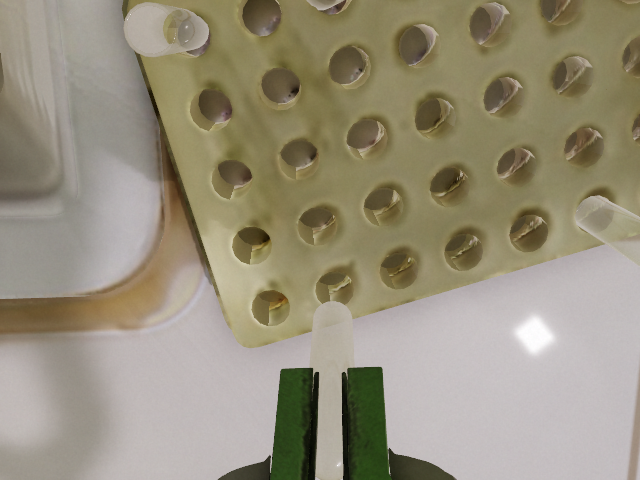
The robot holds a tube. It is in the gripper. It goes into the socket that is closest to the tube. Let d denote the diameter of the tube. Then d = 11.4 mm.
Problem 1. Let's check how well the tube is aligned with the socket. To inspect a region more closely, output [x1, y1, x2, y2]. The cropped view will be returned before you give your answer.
[260, 250, 410, 400]
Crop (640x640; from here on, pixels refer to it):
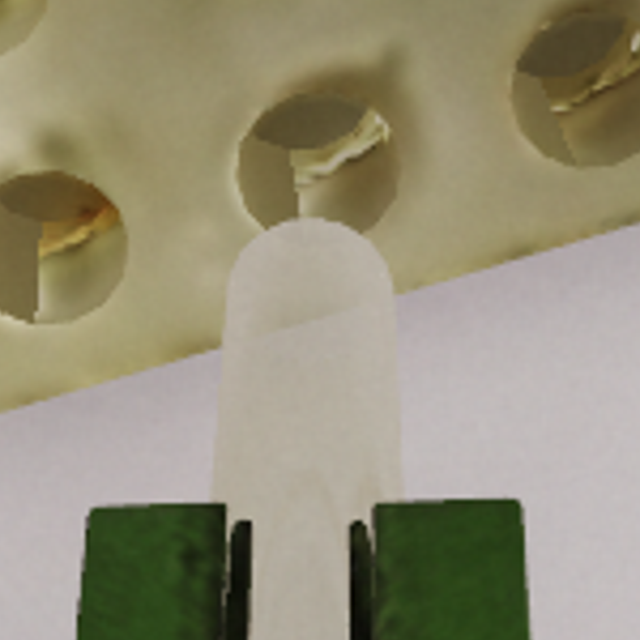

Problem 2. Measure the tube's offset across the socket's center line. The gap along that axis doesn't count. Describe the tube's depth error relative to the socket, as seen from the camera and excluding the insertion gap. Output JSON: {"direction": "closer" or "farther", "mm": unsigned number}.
{"direction": "farther", "mm": 1.2}

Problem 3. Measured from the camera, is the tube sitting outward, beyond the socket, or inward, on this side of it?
Outward
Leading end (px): [310, 293]

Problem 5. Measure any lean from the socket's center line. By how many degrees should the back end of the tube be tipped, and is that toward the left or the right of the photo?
4°, toward the right.

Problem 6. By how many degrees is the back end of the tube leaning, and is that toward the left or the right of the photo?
4°, toward the left.
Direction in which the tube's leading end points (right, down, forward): [0.02, -0.30, 0.95]
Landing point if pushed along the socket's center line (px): [293, 190]

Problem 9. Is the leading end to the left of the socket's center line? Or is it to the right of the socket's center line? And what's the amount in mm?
2.1 mm left
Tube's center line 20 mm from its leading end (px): [307, 423]

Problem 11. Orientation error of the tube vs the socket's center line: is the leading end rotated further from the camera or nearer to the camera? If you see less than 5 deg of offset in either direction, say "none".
none
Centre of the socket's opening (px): [318, 170]
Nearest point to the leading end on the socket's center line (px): [337, 271]
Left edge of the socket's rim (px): [236, 184]
